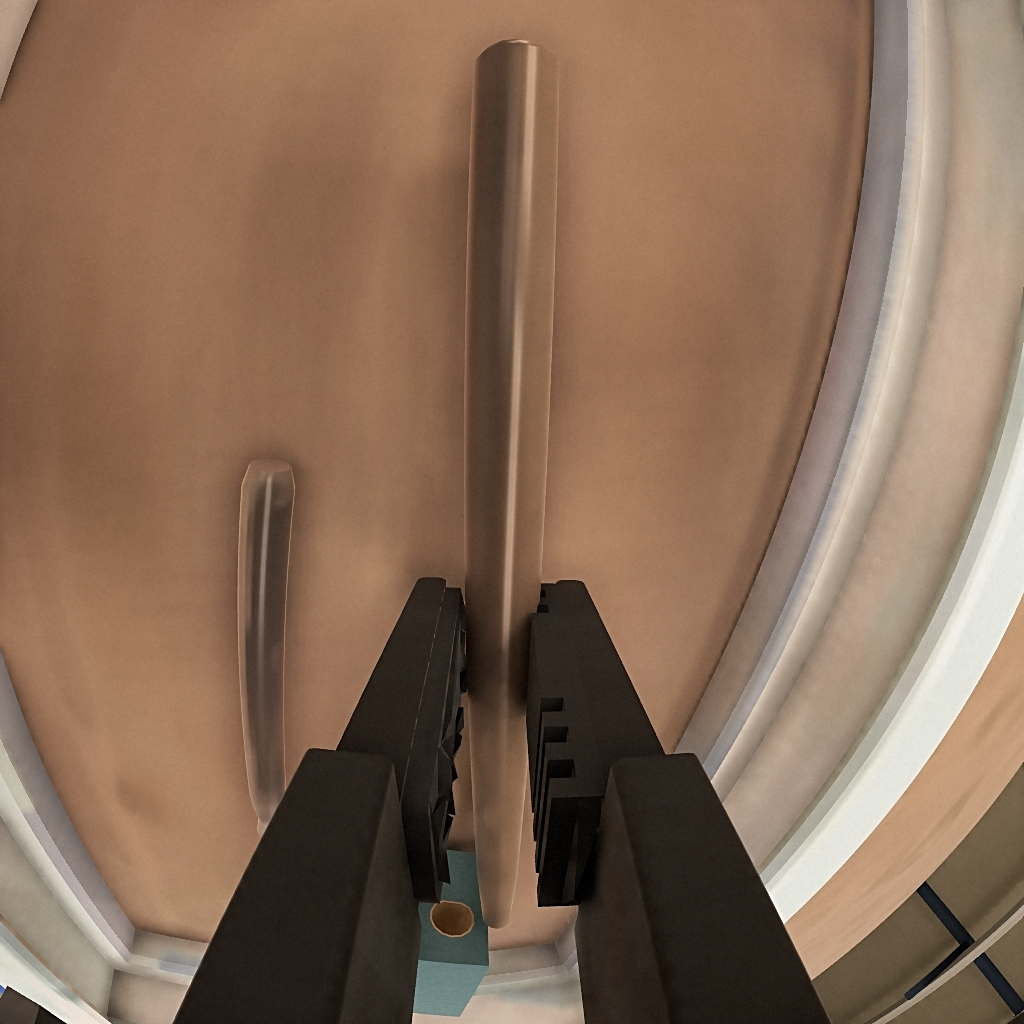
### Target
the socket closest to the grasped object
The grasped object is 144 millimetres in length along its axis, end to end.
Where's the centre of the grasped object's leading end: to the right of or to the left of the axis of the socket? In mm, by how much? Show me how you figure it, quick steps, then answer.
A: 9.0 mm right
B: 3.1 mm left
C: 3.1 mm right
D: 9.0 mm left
Leading end at x=496, y=920, socket at x=451, y=917
Gap along the axis ≈ 3.0 mm
Pushed straight in, it lands at x=493, y=925
Its miss has a component of 41.7 px right
Scale that way ≈ 4.65 px/mm
Offset = 41.7 / 4.65 = 9.0 mm
Answer: A
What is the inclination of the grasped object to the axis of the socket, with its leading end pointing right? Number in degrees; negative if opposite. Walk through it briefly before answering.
Leading end at x=496, y=920
50 mm back along its center line: x=498, y=769
If it were straight, that would be at x=561, y=775
The difference has a component of 61.5 px left
At about 6.64 px/mm, that's 61.5 / 6.64 = 9.3 mm
Its rear end leans asin(9.3 / 50) = 11° that way, so its leading end points right
Answer: 11
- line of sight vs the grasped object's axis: 28 degrees
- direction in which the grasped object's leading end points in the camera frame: [-0.03, 0.95, 0.32]
